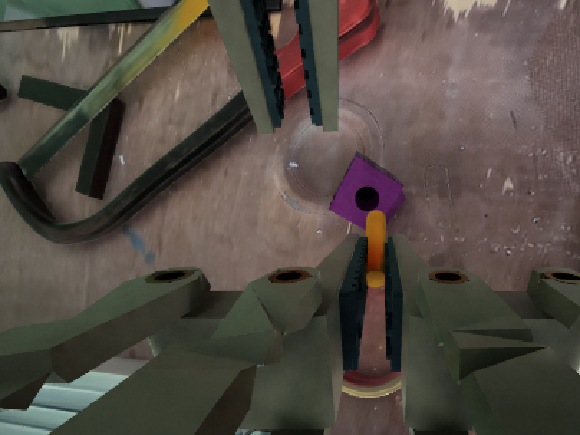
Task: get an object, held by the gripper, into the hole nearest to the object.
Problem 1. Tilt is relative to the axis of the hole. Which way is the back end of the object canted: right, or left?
It's canted left.
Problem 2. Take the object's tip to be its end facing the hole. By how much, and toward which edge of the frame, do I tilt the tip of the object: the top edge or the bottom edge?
15° toward the bottom edge
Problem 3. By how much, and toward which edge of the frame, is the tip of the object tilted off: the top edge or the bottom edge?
15° toward the top edge
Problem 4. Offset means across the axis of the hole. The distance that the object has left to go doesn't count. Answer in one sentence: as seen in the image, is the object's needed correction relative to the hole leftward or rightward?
Its needed correction is leftward.
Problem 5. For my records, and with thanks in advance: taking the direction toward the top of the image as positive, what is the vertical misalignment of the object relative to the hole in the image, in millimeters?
-4.3 mm
